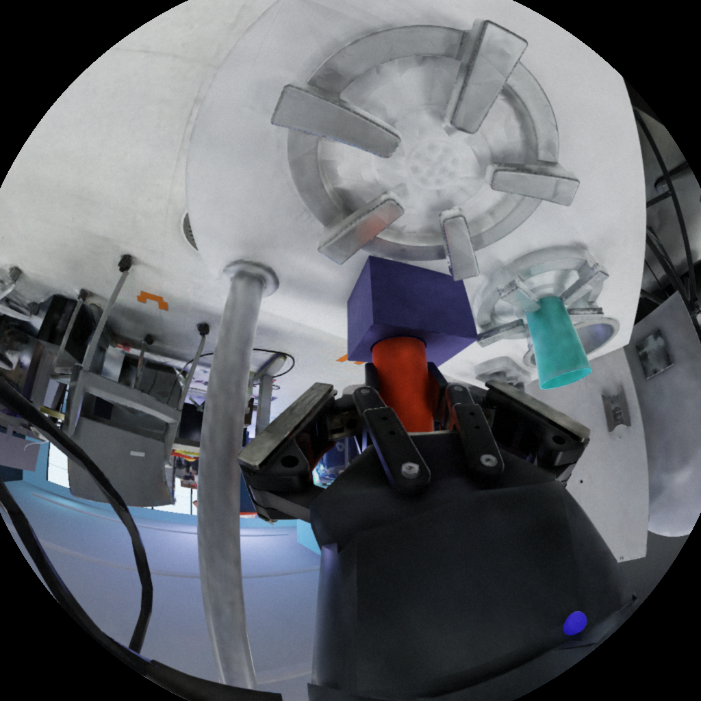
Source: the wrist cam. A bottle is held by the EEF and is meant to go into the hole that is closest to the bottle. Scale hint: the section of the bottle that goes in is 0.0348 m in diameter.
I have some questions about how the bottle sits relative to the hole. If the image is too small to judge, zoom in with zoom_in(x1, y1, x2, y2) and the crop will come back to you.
zoom_in(350, 310, 510, 470)
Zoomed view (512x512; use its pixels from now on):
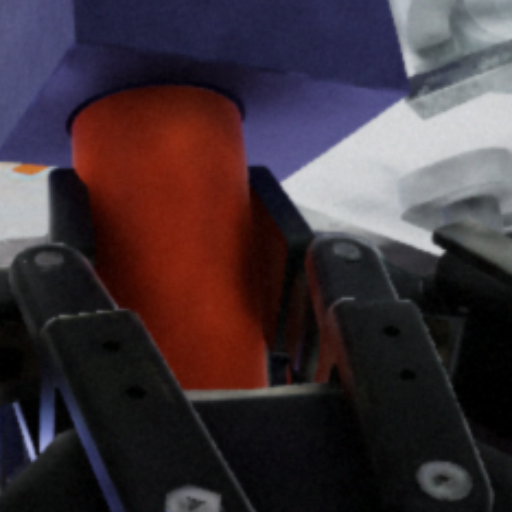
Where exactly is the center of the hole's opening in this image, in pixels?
(156, 122)
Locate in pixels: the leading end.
(155, 121)
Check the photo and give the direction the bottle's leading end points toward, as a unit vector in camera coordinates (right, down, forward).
[0.00, -0.91, 0.41]
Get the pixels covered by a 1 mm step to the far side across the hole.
2.0
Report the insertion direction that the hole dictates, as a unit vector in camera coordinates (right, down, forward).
[-0.01, -0.91, 0.42]
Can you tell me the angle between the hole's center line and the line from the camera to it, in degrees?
65
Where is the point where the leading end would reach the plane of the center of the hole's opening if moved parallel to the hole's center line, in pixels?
(155, 117)
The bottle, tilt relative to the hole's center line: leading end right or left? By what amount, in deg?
0°
